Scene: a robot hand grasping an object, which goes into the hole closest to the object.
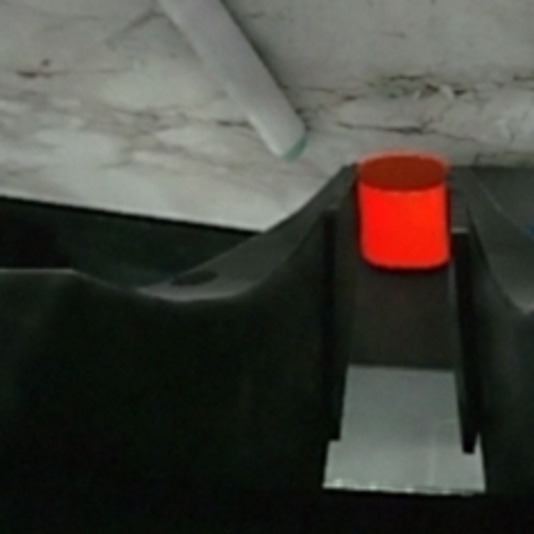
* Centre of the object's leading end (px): (407, 244)
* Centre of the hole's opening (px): (407, 249)
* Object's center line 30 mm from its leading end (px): (402, 173)
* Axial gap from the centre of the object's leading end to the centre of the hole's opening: 8.7 mm
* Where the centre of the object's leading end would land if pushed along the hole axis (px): (408, 258)
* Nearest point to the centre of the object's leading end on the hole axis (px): (405, 234)
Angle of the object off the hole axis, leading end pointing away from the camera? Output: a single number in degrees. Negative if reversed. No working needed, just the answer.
-7
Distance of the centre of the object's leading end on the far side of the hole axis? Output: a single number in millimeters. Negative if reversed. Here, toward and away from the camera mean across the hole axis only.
-3.5
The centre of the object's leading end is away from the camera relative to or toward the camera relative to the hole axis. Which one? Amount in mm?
Toward, 3.5 mm
